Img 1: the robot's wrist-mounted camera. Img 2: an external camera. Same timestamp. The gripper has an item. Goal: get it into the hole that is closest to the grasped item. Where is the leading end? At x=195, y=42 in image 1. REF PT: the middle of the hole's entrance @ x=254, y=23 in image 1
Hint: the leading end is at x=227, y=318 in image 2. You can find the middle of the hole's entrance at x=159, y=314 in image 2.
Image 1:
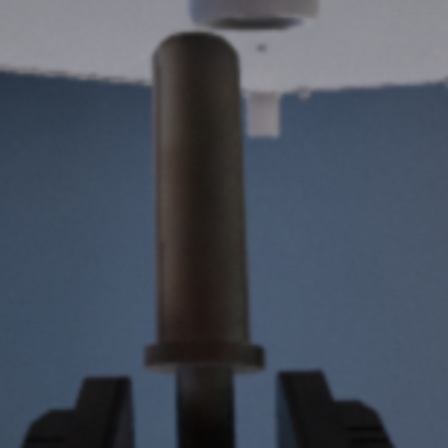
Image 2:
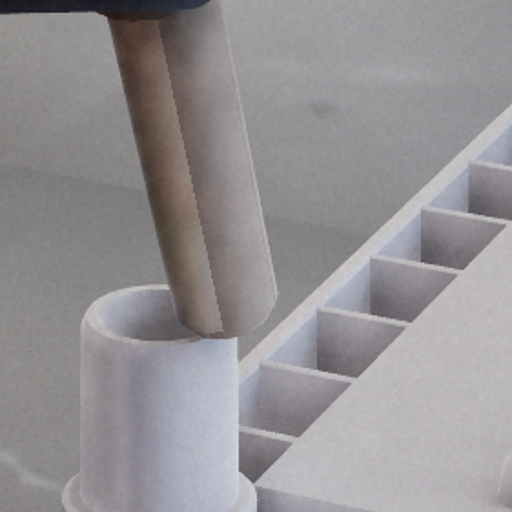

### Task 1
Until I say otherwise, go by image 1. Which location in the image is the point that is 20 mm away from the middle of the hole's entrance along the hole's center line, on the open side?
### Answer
x=256, y=155
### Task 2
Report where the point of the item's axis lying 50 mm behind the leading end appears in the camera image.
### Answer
x=193, y=361
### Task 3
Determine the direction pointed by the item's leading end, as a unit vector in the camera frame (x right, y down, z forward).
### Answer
[0.00, -0.99, 0.13]
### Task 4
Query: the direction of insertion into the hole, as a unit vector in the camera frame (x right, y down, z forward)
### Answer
[-0.02, -1.00, -0.10]
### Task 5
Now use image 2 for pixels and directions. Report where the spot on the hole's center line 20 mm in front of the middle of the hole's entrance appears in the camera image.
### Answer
x=158, y=171
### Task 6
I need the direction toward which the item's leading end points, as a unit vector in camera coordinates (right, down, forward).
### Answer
[0.19, 0.84, 0.52]
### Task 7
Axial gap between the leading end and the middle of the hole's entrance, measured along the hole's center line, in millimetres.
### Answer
2.1 mm
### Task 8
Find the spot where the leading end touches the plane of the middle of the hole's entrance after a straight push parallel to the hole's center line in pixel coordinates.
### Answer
x=227, y=333
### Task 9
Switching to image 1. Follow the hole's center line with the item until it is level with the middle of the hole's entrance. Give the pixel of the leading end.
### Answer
x=194, y=28
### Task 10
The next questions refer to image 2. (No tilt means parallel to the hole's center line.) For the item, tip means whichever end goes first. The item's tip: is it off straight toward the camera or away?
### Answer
Away, by 7°.
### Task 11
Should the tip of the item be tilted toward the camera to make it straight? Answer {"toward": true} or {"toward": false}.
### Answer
{"toward": true}
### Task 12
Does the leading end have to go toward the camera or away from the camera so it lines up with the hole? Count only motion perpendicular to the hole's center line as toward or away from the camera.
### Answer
away
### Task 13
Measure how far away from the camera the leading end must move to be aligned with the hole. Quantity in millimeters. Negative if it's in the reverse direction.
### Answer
5.7
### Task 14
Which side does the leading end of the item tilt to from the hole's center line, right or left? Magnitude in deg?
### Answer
right, 10°
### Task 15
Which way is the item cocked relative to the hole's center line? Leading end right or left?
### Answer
right
